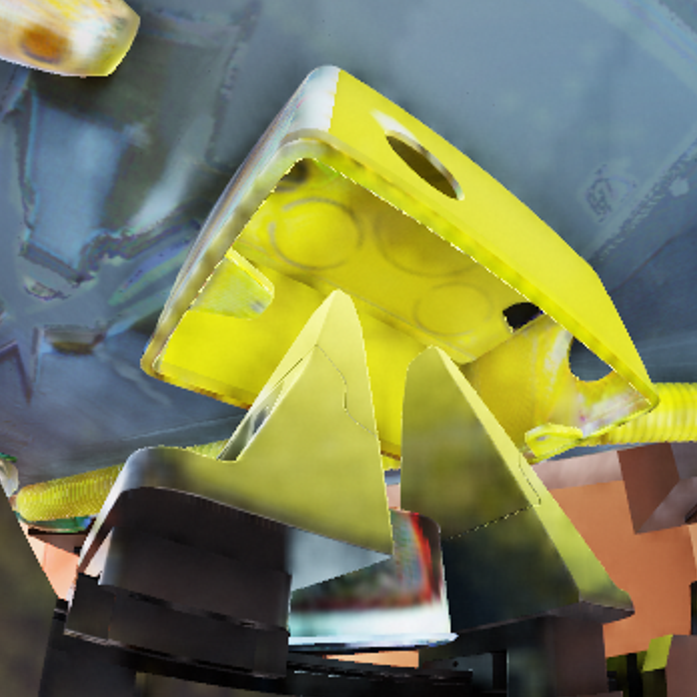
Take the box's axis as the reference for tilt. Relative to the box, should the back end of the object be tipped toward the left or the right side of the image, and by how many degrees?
Toward the left side, 3 degrees
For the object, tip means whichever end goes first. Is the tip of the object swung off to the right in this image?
No.
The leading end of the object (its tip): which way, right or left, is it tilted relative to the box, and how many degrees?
Left, 3°
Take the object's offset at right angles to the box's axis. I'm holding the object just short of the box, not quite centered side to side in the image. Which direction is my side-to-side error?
Leftward.
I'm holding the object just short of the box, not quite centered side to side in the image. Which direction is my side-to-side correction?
Rightward.
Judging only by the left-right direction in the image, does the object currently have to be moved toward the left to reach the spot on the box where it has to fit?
No
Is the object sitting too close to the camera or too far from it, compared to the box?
Too far
